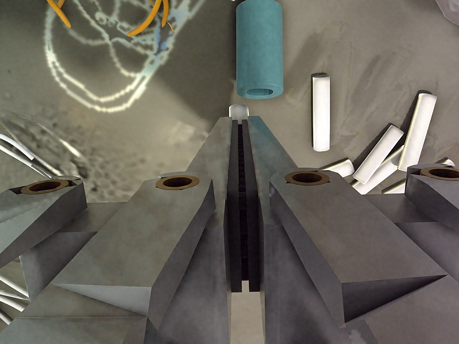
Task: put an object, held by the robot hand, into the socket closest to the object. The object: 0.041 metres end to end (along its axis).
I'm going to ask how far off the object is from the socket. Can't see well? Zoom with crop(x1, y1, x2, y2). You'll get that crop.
crop(190, 50, 320, 180)
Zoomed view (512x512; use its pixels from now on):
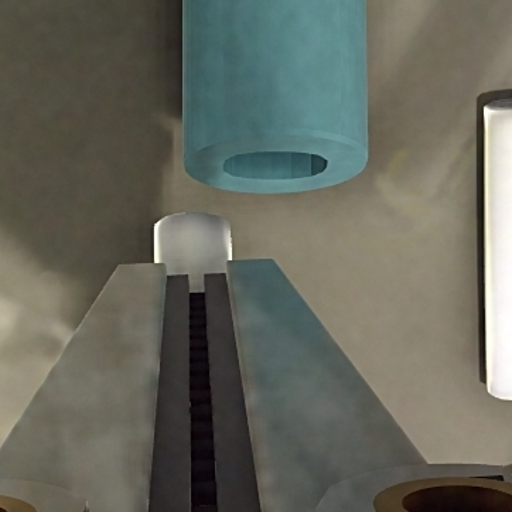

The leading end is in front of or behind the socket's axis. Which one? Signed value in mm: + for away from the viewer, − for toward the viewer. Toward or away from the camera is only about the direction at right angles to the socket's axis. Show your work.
Leading end at [191, 225], socket at [275, 165]
Gap along the axis ≈ 4.8 mm
Pushed straight in, it lands at [191, 180]
Its miss has a component of 13.1 px away from the viewer
Scale that way ≈ 3.12 px/mm
Offset = 13.1 / 3.12 = 4.2 mm
=> 4.2

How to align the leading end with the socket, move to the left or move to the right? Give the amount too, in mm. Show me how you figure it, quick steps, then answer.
Leading end at [191, 225], socket at [275, 165]
Gap along the axis ≈ 4.8 mm
Pushed straight in, it lands at [191, 180]
Its miss has a component of 83.3 px to the left
Scale that way ≈ 9.87 px/mm
Offset = 83.3 / 9.87 = 8.4 mm
=> Right, 8.4 mm

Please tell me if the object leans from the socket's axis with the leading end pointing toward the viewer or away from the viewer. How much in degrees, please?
Away, 14°

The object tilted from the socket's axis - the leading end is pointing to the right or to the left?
Left

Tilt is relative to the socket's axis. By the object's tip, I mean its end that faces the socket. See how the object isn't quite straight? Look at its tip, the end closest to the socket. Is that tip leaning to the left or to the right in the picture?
Left

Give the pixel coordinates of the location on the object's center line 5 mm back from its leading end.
[193, 268]

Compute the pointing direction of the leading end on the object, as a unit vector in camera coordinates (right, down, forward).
[-0.03, -0.94, 0.35]

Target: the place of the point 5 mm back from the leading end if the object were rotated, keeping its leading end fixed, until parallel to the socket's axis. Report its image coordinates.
[192, 273]

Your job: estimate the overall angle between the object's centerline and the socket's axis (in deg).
14°
